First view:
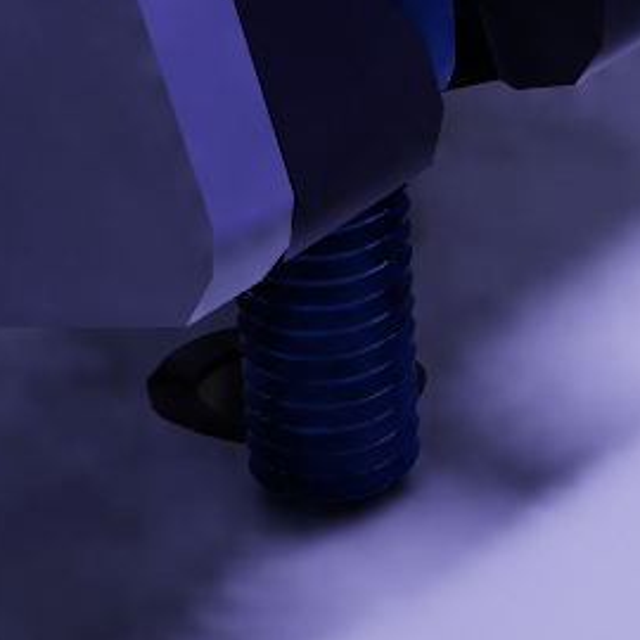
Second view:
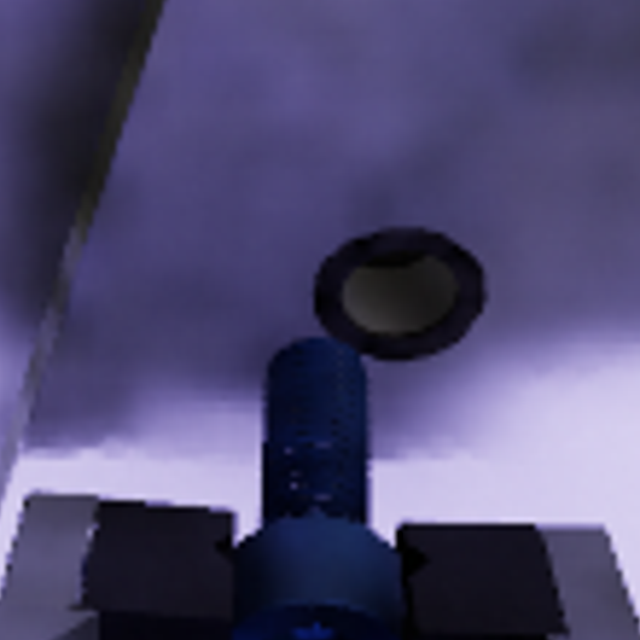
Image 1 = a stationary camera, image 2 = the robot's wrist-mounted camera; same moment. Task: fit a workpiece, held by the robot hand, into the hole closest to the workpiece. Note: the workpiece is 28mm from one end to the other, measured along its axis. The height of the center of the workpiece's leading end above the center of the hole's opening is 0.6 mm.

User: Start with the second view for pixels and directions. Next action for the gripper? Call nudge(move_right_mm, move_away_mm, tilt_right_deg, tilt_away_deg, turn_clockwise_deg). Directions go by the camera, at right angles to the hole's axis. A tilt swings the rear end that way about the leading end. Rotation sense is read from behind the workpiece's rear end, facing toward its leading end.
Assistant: nudge(7.0, -6.5, 4, -1, 0)
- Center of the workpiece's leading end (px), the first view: (335, 460)
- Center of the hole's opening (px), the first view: (287, 381)
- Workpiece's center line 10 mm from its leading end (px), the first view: (323, 274)
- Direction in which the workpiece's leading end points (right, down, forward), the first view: [-0.05, 0.81, 0.58]
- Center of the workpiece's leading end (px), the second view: (316, 375)
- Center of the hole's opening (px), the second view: (400, 296)
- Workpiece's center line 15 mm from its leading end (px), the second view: (315, 518)
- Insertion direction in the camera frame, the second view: [-0.04, -0.53, 0.85]
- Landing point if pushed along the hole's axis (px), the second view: (316, 370)
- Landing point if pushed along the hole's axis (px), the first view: (335, 472)
